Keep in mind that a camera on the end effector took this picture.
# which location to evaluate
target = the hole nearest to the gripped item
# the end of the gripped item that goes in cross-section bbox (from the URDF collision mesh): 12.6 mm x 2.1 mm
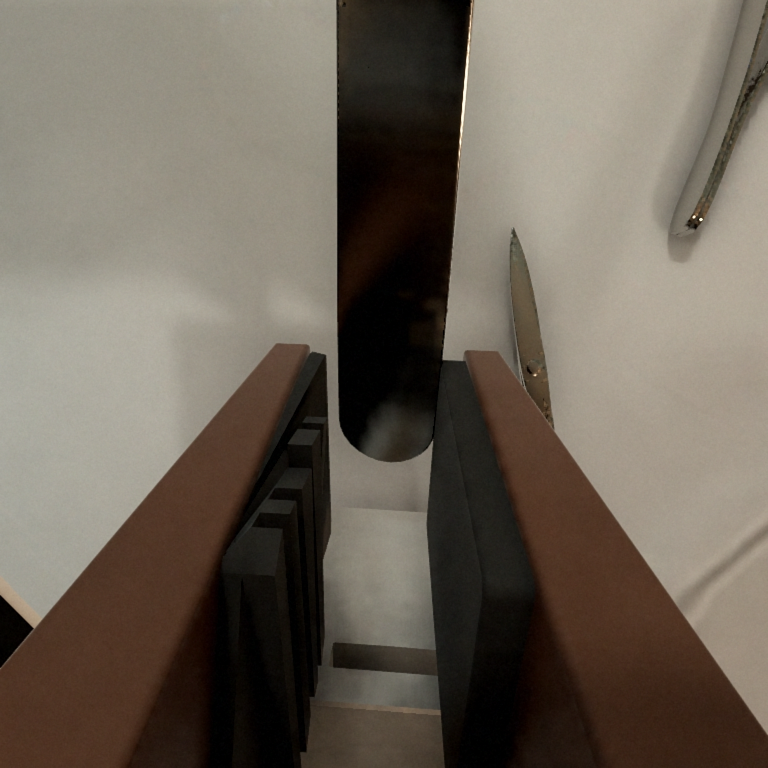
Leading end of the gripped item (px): [385, 456]
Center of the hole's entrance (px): [391, 658]
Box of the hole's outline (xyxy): [328, 641, 453, 677]
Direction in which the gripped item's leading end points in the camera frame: [-0.03, 0.84, 0.55]
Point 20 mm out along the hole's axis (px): [400, 509]
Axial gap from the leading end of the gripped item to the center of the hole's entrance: 17.3 mm
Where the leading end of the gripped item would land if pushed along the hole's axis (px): [380, 563]
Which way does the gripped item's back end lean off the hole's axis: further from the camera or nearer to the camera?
Nearer
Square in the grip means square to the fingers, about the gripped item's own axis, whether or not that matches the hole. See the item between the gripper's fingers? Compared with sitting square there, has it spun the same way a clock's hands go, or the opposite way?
It has spun the same way as a clock's hands, by 9°.
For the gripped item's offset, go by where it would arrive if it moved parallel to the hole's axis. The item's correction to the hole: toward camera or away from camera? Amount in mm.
Toward camera, 16.8 mm.
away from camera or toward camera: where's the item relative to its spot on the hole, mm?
away from camera, 16.8 mm
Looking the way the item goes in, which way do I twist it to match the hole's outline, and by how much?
Counterclockwise, 7°
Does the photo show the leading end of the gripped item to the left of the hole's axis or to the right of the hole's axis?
Left
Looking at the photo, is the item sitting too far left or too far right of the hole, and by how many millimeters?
Too far left, 2.0 mm
